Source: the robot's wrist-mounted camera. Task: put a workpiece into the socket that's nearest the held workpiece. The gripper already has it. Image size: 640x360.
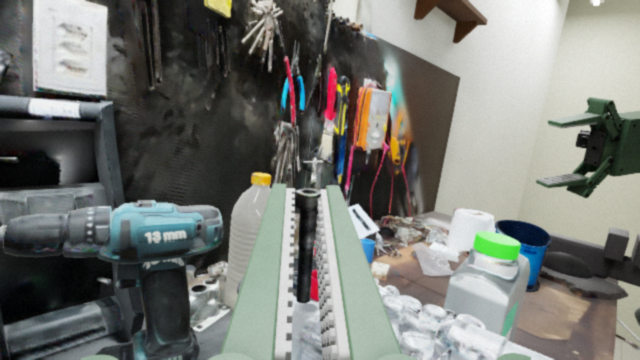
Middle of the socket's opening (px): (309,307)
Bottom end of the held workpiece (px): (303,301)
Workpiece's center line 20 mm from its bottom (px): (305,260)
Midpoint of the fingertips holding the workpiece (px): (305,218)
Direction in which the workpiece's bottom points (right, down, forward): [-0.06, 0.91, 0.42]
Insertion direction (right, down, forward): [-0.13, 0.98, 0.18]
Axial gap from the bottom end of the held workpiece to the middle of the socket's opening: 1.1 mm
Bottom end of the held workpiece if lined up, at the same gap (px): (309,304)
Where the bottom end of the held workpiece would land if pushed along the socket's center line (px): (302,304)
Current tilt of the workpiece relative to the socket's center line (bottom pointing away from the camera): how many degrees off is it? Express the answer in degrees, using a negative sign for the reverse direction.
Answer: 15
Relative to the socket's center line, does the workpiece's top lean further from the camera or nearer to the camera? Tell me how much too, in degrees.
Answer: Nearer, 15 degrees
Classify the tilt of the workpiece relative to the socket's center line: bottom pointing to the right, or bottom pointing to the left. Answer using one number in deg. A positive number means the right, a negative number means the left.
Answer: 3
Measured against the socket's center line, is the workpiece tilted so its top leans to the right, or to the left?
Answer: Left
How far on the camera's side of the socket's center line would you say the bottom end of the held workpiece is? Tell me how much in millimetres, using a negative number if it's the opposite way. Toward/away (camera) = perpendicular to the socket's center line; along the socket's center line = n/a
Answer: -1.8
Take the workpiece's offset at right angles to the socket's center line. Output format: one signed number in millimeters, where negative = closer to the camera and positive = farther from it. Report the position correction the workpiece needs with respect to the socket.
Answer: -1.8
